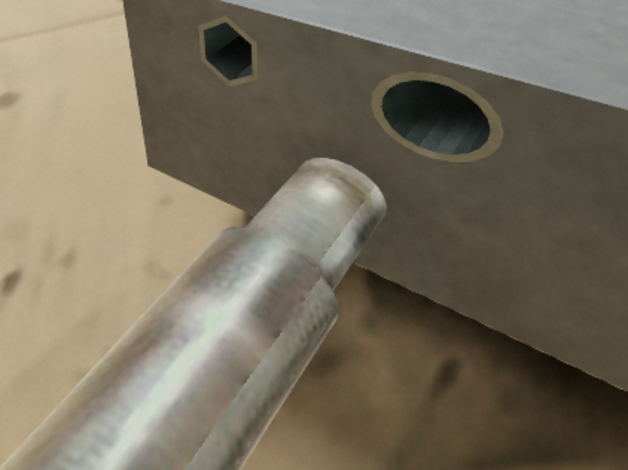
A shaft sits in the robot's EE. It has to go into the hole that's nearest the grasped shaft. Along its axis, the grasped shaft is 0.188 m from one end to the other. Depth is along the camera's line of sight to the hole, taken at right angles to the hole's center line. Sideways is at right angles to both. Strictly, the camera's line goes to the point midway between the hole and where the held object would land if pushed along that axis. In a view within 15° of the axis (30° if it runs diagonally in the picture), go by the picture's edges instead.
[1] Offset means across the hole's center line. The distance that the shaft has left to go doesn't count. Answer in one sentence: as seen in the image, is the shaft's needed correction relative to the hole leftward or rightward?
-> Its needed correction is rightward.
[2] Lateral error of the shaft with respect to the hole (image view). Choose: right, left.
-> Left
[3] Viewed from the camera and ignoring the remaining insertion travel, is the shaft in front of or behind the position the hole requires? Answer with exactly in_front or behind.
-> in_front
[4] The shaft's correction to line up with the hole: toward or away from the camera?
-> Away
